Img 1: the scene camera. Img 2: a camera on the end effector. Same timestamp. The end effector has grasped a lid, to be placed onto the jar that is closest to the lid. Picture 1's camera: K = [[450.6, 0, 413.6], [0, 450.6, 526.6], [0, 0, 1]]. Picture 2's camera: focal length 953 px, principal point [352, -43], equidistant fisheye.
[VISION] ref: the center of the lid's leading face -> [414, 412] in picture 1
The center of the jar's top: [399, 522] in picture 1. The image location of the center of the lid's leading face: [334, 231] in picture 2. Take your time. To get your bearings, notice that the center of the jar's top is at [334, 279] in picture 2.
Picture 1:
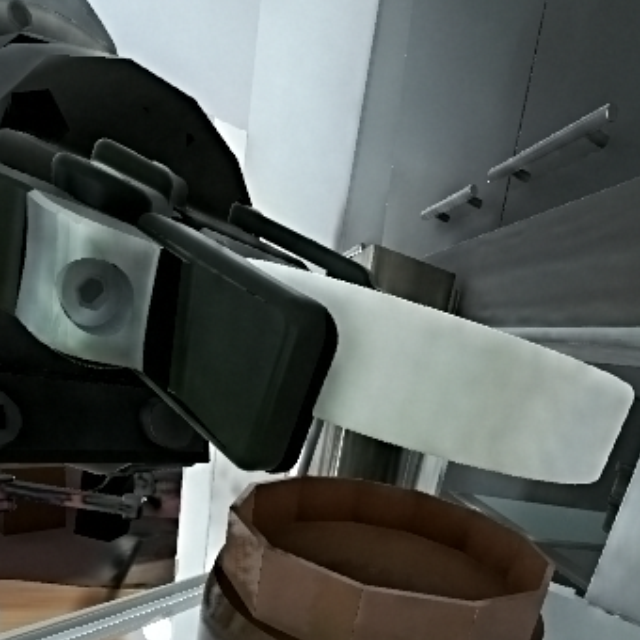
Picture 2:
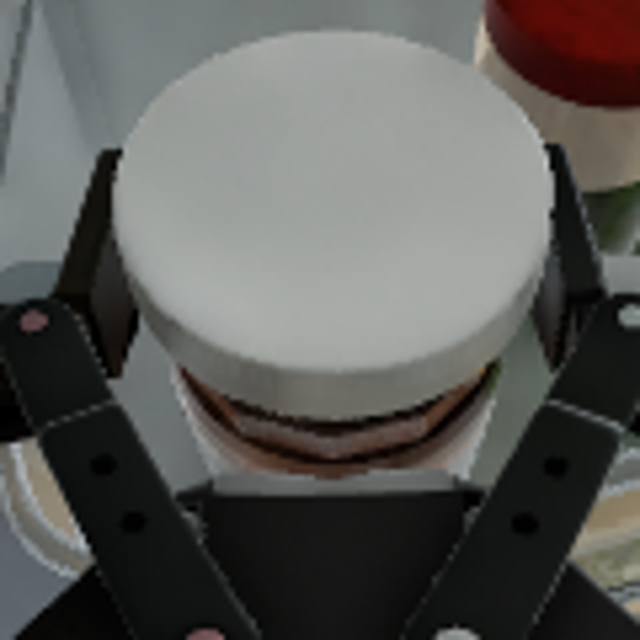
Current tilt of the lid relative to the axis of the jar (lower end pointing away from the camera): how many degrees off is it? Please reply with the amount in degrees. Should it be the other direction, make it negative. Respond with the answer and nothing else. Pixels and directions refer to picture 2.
-4
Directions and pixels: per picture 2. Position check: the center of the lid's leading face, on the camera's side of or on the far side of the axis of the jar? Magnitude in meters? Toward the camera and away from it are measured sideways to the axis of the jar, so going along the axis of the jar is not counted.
0.0026 m to the camera's side
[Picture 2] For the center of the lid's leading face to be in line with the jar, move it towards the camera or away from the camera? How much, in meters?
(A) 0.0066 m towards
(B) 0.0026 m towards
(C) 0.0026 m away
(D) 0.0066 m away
C
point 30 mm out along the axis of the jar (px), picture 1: [434, 378]
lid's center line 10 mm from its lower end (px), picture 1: [429, 361]
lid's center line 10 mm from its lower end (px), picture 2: [333, 197]
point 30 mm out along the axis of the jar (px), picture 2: [331, 196]
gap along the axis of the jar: 0.0227 m
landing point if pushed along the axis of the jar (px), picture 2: [336, 291]
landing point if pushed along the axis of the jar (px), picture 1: [389, 518]
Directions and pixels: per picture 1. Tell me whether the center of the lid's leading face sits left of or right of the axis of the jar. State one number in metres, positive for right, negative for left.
-0.0023
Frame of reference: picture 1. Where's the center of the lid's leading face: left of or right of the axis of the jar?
left
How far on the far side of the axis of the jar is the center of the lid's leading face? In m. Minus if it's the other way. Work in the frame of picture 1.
0.0013
